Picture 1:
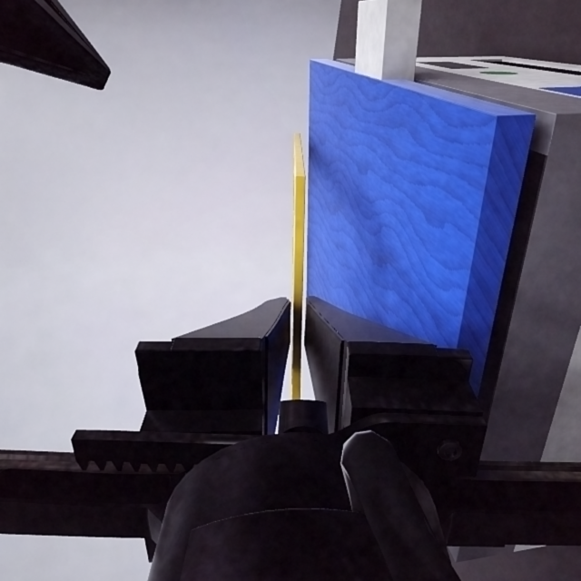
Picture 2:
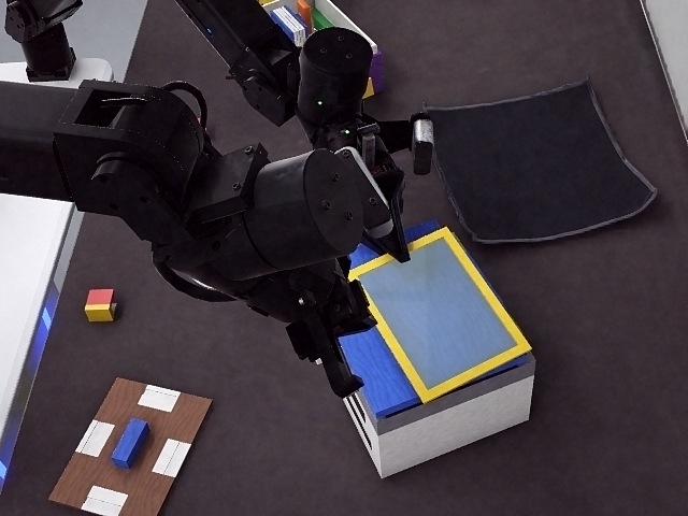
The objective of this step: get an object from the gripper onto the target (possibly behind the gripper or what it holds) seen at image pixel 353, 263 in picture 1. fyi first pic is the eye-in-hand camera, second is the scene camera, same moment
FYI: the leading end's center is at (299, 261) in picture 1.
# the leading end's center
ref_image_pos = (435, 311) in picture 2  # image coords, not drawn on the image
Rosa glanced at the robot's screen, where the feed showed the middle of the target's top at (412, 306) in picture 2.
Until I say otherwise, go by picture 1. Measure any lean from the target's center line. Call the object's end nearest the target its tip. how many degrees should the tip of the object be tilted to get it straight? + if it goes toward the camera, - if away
-9.8°
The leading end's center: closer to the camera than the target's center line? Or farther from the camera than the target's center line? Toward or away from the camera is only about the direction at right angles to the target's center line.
Farther
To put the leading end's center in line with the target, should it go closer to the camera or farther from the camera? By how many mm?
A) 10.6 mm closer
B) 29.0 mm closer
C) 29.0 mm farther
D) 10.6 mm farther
B
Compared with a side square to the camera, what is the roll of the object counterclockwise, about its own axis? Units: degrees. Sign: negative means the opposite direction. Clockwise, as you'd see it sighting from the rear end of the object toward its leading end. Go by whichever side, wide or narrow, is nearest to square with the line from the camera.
-19.0
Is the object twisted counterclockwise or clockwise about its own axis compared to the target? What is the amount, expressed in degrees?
Counterclockwise, 5.3°
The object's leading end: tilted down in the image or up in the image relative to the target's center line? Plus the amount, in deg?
Down, 5.4°
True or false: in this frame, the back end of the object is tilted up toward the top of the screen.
True
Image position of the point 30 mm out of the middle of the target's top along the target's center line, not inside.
(284, 269)
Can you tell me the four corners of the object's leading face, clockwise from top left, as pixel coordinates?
(300, 133), (305, 176), (299, 448), (296, 304)
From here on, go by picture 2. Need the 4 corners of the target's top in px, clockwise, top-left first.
(300, 265), (443, 215), (537, 351), (375, 413)
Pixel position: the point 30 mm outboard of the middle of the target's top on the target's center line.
(411, 284)
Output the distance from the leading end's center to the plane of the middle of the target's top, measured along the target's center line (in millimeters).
17.6 mm
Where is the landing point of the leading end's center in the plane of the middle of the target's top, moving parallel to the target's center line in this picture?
(435, 324)
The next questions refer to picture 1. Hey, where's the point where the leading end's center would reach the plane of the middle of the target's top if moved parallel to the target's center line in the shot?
(335, 259)
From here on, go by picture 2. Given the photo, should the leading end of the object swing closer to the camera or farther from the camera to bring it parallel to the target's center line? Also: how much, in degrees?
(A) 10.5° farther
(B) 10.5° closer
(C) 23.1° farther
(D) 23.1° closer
B
